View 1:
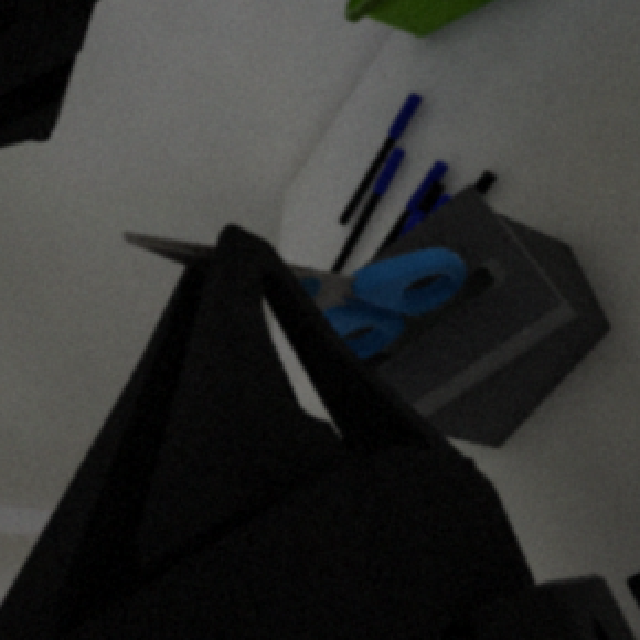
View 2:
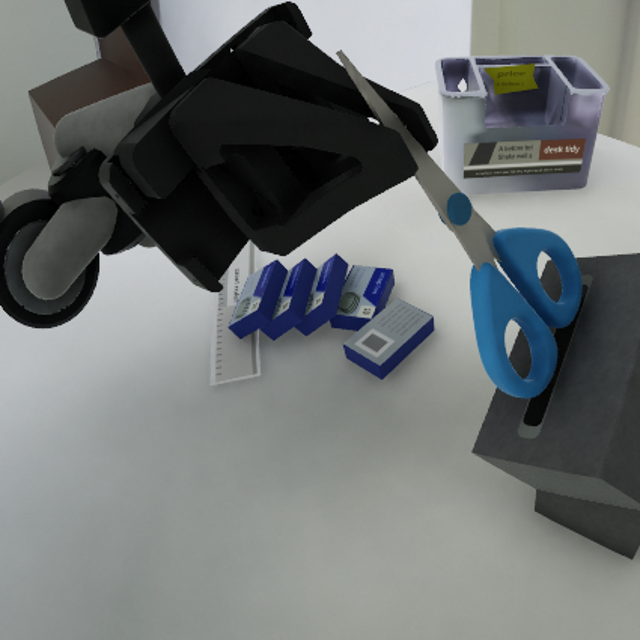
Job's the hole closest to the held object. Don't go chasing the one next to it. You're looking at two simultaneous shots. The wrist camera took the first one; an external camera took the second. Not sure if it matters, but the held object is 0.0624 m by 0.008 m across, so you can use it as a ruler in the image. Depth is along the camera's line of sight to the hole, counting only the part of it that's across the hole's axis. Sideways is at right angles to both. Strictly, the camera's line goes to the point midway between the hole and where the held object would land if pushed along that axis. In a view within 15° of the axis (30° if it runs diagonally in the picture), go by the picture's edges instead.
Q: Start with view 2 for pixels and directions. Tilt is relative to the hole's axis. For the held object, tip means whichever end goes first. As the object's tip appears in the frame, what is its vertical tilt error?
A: Tip tilted down
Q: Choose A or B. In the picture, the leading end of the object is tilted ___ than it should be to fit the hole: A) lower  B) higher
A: A
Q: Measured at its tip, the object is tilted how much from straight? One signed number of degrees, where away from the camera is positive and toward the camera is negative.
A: +2°
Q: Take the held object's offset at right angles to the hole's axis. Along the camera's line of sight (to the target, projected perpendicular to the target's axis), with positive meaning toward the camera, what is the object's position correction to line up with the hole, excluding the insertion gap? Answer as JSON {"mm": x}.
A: {"mm": -1.3}
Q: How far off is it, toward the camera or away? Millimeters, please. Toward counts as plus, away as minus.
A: +1.3 mm
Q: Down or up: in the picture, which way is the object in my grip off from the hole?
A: up
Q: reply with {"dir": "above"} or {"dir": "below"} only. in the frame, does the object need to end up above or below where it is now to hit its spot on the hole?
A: {"dir": "below"}
